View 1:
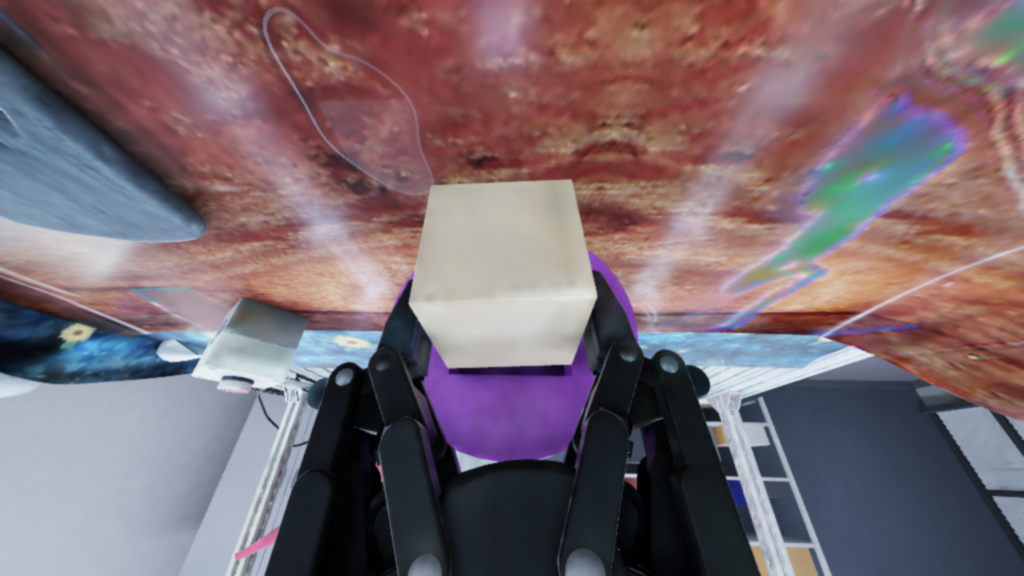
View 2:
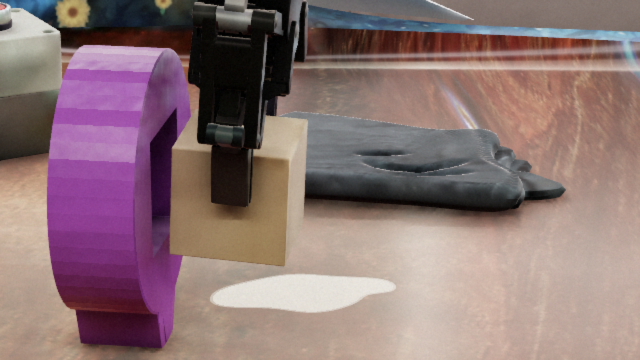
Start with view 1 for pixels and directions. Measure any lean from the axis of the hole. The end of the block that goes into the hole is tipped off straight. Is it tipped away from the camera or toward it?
toward

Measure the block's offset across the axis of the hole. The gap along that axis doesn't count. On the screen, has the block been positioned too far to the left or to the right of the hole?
It has been positioned too far to the left.

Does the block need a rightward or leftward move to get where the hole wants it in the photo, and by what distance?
Rightward, 1.3 mm

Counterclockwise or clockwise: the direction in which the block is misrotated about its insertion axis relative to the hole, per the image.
counterclockwise
